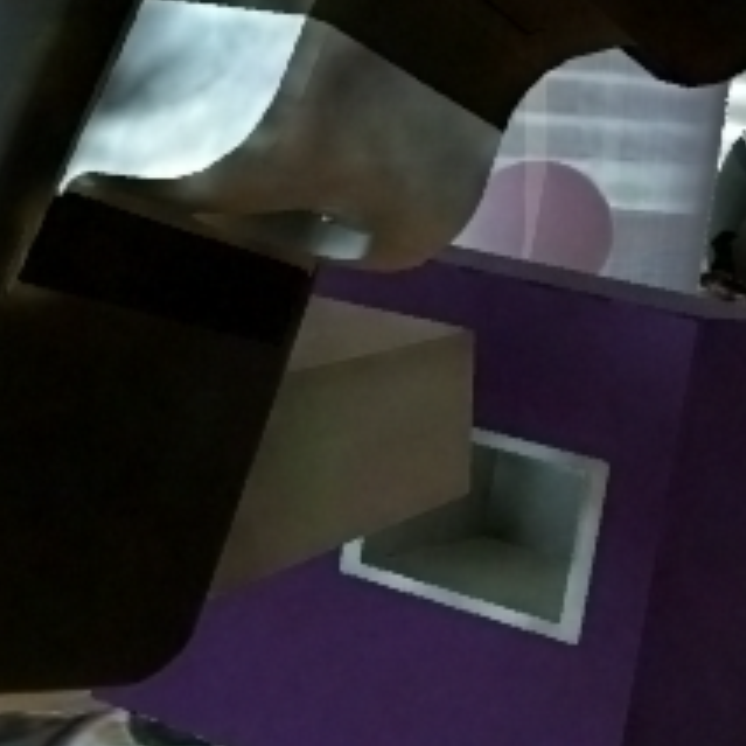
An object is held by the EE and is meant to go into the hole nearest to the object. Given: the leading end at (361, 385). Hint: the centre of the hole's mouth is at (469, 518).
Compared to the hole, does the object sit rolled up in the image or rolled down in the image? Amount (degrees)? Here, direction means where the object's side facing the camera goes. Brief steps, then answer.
Across its leading end, its midline runs from (360, 464) to (362, 304)
Matched to the hole, that would run from (359, 464) to (363, 304)
So it's rolled about 1° up in the image
Answer: 1 degree up
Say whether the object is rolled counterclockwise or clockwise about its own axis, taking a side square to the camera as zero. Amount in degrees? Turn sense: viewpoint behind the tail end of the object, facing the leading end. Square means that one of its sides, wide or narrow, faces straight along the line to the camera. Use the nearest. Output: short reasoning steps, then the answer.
Across its leading end, its midline runs from (360, 464) to (362, 304)
Square to the camera, that would run from (384, 465) to (337, 305)
So it's rolled about 22° clockwise
Answer: 22 degrees clockwise
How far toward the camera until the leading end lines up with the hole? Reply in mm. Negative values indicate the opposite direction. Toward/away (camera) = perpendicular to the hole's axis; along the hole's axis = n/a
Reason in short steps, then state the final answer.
Leading end at (361, 385), hole at (469, 518)
Gap along the axis ≈ 18.0 mm
Pushed straight in, it lands at (497, 381)
Its miss has a component of 40.2 px toward the camera
Scale that way ≈ 8.17 px/mm
Offset = 40.2 / 8.17 = 4.9 mm
Answer: -4.9
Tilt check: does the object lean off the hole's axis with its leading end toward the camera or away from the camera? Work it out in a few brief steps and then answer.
If it were straight, the object would be seen about 44° from end-on
It's seen about 47° from end-on
Its tail end leans 47 - 44 = 3° away from the camera, so its leading end points toward the camera
Answer: Toward
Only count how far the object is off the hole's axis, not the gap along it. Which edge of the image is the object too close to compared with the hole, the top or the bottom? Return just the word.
top
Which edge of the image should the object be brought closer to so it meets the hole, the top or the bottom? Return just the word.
bottom
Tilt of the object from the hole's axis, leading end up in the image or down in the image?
Up
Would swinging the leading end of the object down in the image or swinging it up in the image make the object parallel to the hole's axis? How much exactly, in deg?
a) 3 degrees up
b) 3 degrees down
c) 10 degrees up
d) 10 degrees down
d
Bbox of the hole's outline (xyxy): [358, 418, 587, 624]
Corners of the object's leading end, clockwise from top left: (254, 281), (477, 329), (471, 494), (255, 437)
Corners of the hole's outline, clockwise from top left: (383, 418), (587, 471), (559, 624), (358, 562)
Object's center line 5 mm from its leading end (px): (313, 398)
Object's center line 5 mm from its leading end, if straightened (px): (315, 387)
